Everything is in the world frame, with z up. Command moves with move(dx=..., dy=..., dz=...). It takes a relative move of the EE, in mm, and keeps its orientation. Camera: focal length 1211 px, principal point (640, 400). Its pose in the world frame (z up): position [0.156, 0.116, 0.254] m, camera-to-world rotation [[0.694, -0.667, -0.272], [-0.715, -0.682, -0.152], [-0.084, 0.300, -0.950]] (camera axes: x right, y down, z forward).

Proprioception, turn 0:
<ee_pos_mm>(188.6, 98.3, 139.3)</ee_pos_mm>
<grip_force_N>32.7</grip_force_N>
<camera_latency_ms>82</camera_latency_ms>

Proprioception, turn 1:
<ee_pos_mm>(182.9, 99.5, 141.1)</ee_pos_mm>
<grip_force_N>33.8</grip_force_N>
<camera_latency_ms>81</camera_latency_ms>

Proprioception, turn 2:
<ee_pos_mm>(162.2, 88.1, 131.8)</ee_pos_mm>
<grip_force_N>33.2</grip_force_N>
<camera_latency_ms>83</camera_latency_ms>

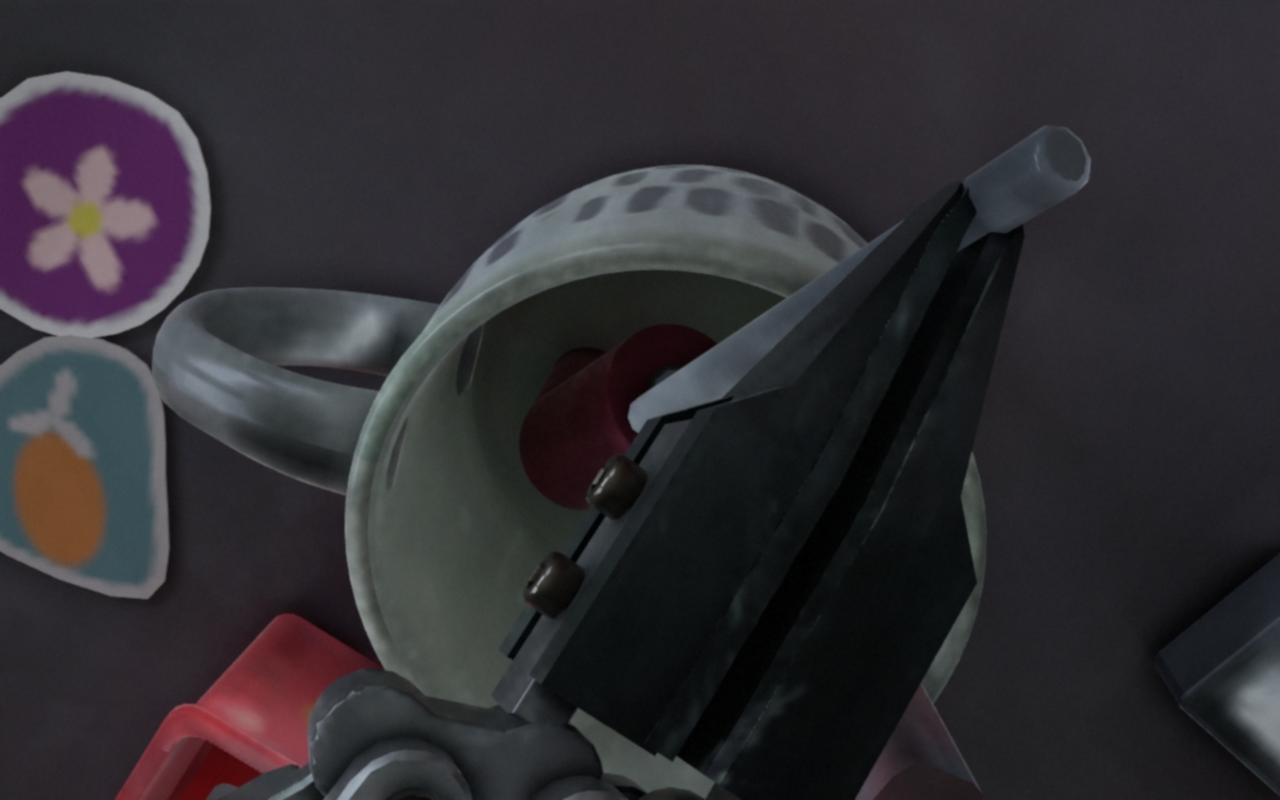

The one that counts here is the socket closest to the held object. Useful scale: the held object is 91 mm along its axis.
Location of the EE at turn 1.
(182.9, 99.5, 141.1)
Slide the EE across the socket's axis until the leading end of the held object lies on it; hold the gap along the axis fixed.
move(dx=5.4, dy=-2.1, dz=-4.8)
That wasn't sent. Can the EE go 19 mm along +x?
move(dx=19.0, dy=0.0, dz=0.0)
